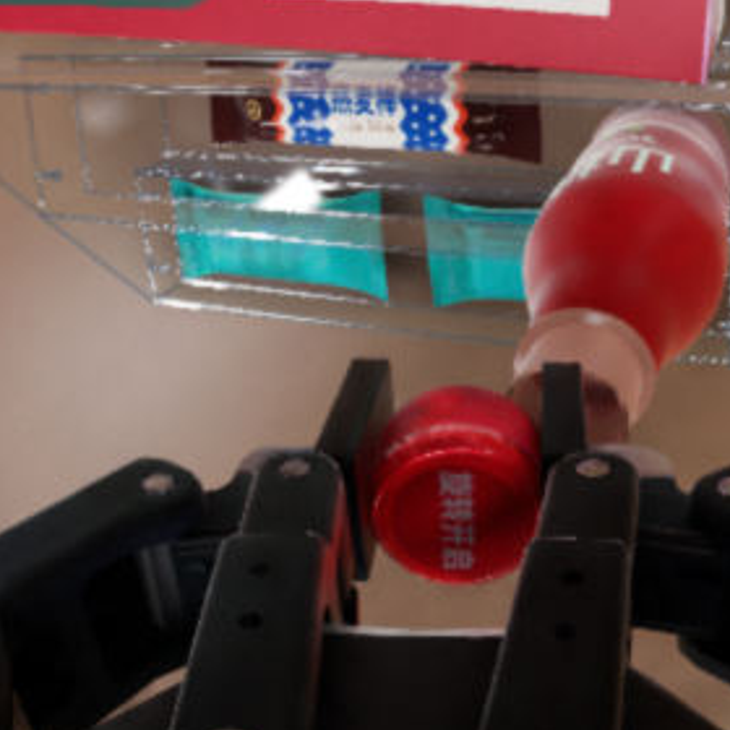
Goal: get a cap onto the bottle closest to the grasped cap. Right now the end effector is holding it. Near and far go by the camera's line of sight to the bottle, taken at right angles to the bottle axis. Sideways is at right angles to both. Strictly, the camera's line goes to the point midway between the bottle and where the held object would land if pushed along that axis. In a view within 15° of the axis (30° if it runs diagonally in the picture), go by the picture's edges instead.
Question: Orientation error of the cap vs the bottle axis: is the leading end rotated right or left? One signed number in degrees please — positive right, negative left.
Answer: -12
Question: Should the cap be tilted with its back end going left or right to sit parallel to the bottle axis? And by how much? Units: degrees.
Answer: 12 degrees left
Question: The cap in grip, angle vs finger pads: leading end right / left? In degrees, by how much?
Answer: 1 degree left
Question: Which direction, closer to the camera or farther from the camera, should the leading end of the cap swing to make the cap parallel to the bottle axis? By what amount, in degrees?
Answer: 9 degrees closer
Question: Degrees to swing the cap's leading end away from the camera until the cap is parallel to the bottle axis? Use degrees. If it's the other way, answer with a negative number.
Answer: -9
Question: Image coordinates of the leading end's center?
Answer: (462, 457)
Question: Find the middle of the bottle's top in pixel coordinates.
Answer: (565, 420)
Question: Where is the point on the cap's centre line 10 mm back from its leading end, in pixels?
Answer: (460, 489)
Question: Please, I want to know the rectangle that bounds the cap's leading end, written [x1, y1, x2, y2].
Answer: [379, 382, 547, 526]
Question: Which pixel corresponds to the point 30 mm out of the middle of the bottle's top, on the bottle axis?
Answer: (525, 517)
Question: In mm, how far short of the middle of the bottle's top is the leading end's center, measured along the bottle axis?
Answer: 19.1 mm
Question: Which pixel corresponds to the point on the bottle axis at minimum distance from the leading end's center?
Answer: (541, 478)
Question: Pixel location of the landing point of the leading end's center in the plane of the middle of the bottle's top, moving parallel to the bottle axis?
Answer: (494, 402)
